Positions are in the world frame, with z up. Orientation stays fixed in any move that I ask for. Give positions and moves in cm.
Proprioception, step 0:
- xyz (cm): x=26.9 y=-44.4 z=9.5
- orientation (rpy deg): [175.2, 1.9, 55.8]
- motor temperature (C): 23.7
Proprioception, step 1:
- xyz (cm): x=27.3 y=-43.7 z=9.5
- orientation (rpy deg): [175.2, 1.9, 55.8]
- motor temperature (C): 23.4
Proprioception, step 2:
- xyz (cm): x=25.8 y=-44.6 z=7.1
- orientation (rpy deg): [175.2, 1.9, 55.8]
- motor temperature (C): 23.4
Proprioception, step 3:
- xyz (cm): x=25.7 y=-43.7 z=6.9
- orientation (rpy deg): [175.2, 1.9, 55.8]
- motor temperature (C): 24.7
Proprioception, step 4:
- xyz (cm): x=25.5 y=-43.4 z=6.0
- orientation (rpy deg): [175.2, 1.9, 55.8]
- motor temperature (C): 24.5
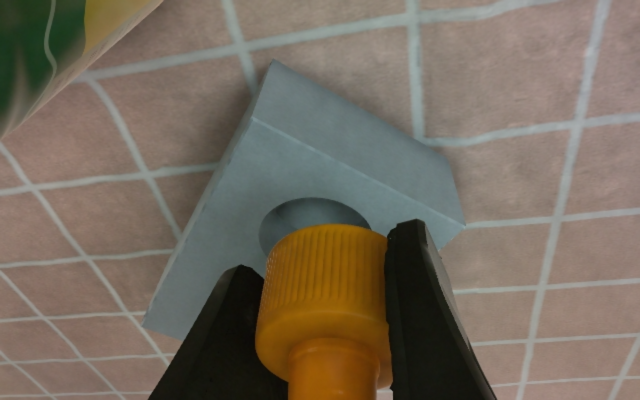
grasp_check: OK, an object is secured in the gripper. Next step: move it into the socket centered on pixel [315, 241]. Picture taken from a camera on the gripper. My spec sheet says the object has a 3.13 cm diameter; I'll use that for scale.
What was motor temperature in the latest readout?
24.5 C
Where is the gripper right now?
x=25.5 y=-43.4 z=6.0
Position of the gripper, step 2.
x=25.8 y=-44.6 z=7.1
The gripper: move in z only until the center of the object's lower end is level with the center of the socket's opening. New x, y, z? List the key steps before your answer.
Now at x=25.5 y=-43.4 z=6.0
Move by x=0.0 y=0.0 z=-2.5
x: 25.5 + 0.0 = 25.5
y: -43.4 + 0.0 = -43.4
z: 6.0 - 2.5 = 3.5
So: x=25.5 y=-43.4 z=3.5
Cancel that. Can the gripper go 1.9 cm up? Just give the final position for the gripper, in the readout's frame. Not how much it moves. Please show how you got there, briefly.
Now at x=25.5 y=-43.4 z=6.0
Move by x=0.0 y=0.0 z=1.9
x: 25.5 + 0.0 = 25.5
y: -43.4 + 0.0 = -43.4
z: 6.0 + 1.9 = 7.9
So: x=25.5 y=-43.4 z=7.9
